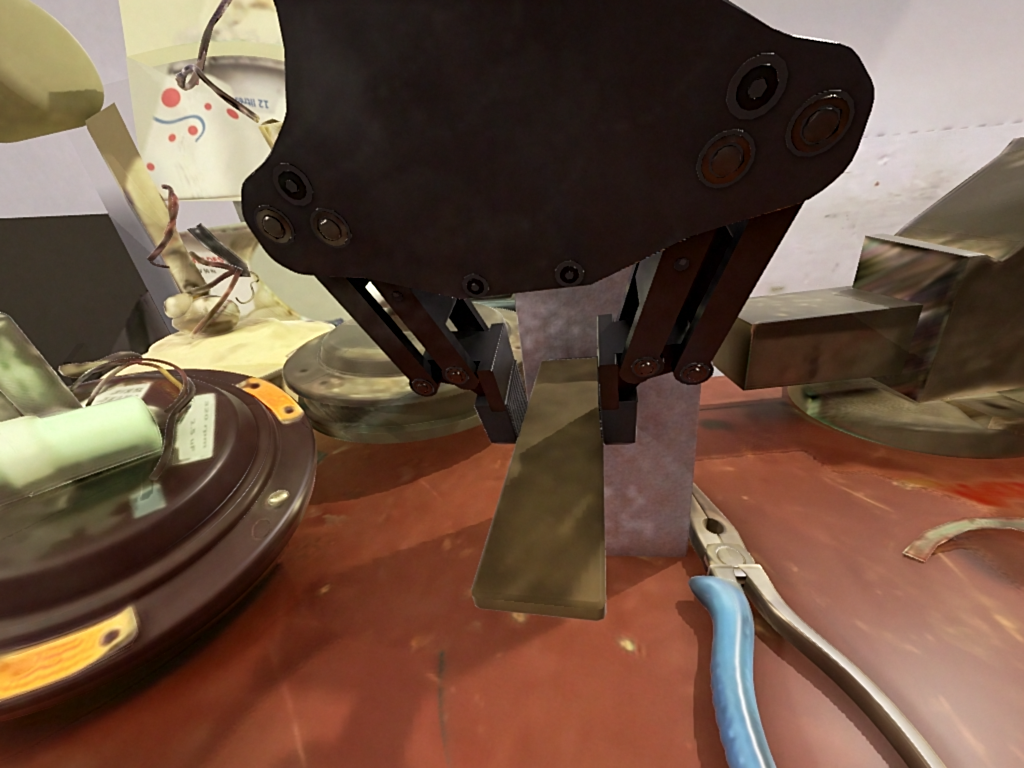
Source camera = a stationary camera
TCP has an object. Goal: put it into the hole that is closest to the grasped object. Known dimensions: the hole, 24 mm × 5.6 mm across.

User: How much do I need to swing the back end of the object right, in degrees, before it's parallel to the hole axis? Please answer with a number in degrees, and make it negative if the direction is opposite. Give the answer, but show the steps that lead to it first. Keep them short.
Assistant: Leading end at x=571, y=363
50 mm back along its center line: x=559, y=442
If it were straight, that would be at x=570, y=437
The difference has a component of 11.0 px left
At about 3.8 px/mm, that's 11.0 / 3.8 = 2.9 mm
Its back end leans asin(2.9 / 50) = 3° that way, so its leading end points right
Answer: 3

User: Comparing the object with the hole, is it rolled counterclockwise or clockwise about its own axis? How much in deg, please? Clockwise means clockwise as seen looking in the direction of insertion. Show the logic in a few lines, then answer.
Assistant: Across its leading end, its midline runs from x=541, y=364 to x=602, y=362
Matched to the hole, that would run from x=541, y=364 to x=602, y=362
So it's rolled about 0°
Answer: 0°

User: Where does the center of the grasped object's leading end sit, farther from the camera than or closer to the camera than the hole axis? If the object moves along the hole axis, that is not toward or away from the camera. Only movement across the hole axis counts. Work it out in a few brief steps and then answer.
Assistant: Leading end at x=571, y=363, hole at x=579, y=363
Gap along the axis ≈ 3.1 mm
Pushed straight in, it lands at x=571, y=360
Its miss has a component of 3.8 px closer to the camera
Scale that way ≈ 2.4 px/mm
Offset = 3.8 / 2.4 = 1.6 mm
Answer: Closer

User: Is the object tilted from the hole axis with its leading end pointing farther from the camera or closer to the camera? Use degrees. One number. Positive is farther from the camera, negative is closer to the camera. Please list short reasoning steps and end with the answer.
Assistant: If it were straight, the object would be seen about 23° from end-on
It's seen about 25° from end-on
Its back end leans 25 - 23 = 2° farther from the camera, so its leading end points closer to the camera
Answer: -2

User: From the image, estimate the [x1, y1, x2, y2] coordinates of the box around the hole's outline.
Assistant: [547, 355, 611, 372]

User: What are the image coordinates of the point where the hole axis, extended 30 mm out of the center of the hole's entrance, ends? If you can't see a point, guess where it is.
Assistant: x=581, y=400

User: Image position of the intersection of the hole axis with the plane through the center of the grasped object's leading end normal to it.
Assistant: x=579, y=367
